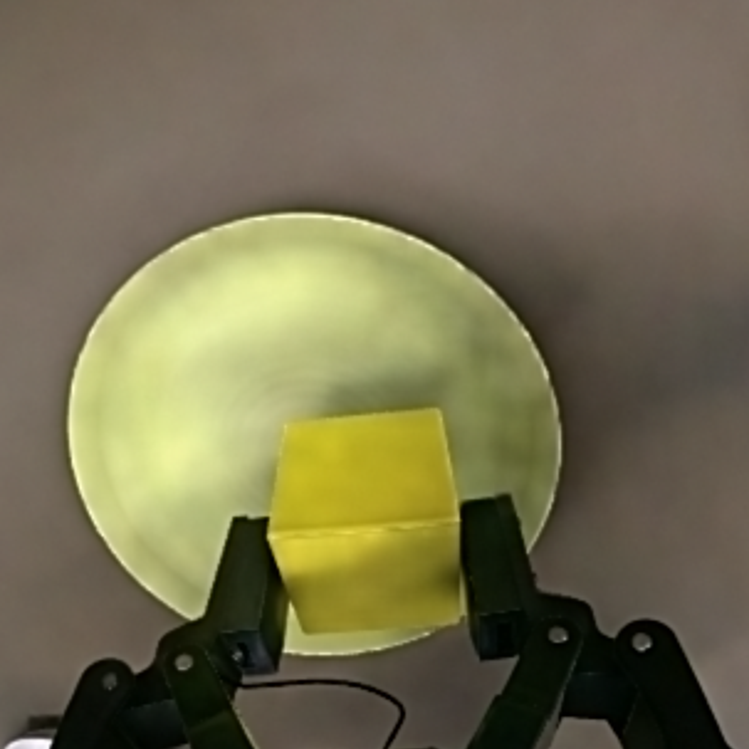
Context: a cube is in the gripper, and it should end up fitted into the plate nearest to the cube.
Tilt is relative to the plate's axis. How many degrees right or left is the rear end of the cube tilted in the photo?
2° right.

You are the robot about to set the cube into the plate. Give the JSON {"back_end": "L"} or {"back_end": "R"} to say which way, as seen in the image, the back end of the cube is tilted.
{"back_end": "R"}

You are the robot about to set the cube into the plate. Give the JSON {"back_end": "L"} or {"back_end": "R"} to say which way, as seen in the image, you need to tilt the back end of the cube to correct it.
{"back_end": "L"}

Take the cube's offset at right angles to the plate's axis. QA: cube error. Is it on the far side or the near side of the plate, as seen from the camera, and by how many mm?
Near side, 11 mm

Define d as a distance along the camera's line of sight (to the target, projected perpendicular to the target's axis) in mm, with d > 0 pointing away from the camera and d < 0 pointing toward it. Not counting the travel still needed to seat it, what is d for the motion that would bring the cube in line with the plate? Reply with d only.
11

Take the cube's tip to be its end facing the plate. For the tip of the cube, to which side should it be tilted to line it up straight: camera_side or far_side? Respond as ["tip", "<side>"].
["tip", "far_side"]

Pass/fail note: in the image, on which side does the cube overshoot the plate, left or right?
Right

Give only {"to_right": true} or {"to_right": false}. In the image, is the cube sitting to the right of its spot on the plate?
{"to_right": true}

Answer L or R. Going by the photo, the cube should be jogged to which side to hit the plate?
L
